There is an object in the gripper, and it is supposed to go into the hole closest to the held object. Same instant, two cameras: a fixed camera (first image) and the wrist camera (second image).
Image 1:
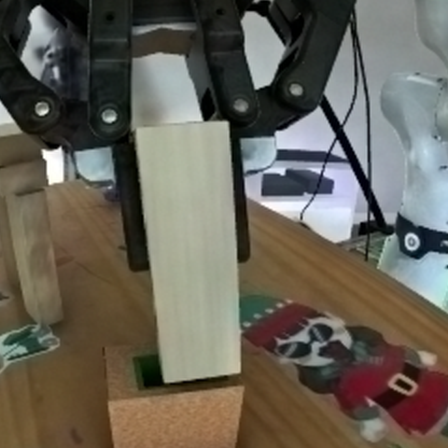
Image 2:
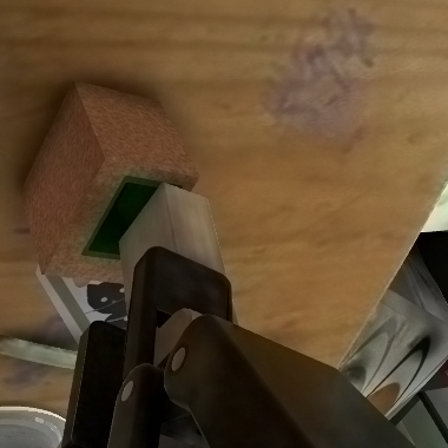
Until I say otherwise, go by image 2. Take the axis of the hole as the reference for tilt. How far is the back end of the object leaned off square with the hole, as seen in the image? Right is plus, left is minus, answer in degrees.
-10°

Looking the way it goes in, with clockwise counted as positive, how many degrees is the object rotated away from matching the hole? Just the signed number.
+3

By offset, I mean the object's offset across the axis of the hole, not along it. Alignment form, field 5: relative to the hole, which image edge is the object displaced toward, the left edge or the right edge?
Right edge

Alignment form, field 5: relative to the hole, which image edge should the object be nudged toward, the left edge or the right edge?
Left edge

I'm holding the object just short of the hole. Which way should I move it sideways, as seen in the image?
Left.

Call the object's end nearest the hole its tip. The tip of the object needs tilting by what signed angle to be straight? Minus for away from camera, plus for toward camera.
+5°
